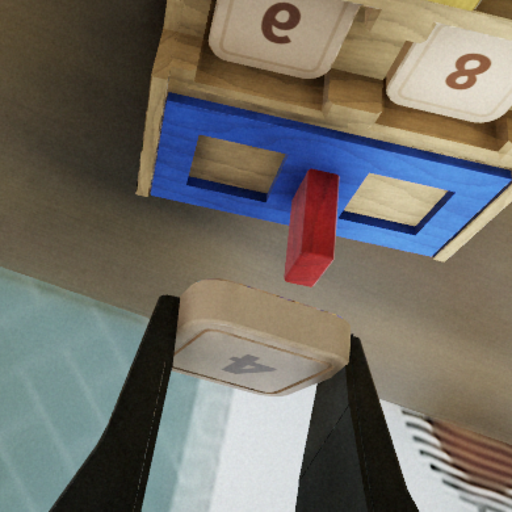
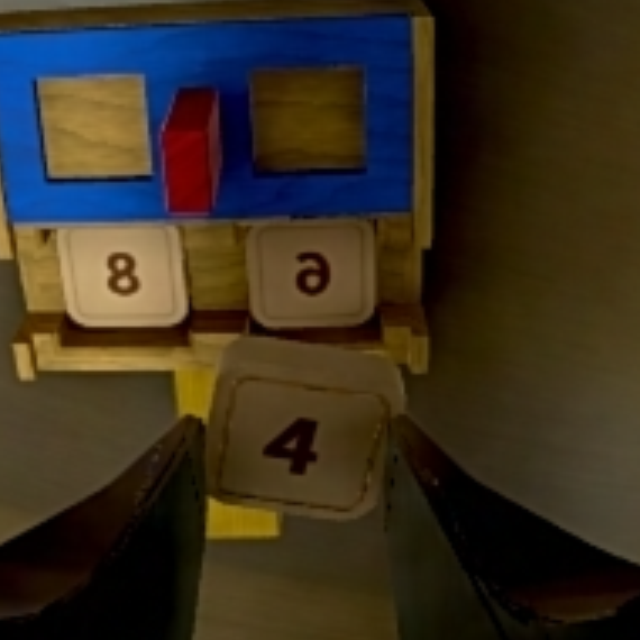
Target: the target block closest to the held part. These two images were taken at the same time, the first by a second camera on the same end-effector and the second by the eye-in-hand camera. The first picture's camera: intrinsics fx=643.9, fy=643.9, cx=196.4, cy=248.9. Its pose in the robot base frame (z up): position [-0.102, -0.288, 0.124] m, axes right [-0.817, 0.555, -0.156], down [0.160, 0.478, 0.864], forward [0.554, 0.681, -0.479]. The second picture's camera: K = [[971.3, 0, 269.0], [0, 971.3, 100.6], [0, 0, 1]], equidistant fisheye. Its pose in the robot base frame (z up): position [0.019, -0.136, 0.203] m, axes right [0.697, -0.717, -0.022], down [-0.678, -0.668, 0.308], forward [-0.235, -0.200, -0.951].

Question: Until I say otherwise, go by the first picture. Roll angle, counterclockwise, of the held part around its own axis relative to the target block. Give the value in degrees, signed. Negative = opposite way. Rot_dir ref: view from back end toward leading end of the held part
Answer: -13
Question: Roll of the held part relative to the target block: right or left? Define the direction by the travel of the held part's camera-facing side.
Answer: right
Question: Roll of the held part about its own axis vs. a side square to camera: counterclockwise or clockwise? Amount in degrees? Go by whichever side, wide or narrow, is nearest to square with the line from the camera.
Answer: 23° clockwise
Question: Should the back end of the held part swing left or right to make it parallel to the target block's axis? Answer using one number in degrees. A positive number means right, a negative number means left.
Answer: 0
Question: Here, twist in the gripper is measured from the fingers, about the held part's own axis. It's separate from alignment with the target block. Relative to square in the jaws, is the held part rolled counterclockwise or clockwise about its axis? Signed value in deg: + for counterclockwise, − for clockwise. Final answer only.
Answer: -12
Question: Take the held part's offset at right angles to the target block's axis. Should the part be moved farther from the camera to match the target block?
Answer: No
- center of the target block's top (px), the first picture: (280, 24)
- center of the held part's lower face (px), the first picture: (248, 323)
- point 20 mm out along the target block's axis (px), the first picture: (271, 96)
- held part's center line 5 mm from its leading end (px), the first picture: (244, 350)
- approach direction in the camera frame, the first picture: [0.16, -0.86, 0.48]
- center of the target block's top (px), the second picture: (311, 273)
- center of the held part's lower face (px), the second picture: (299, 417)
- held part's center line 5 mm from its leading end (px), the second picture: (299, 436)
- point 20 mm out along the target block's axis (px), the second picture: (313, 320)
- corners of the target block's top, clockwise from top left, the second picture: (242, 216), (376, 211), (377, 325), (250, 330)
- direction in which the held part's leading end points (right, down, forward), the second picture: [0.02, -0.30, 0.95]
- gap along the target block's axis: 64 mm
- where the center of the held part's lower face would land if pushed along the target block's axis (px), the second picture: (297, 238)
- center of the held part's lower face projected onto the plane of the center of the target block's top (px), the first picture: (282, 56)
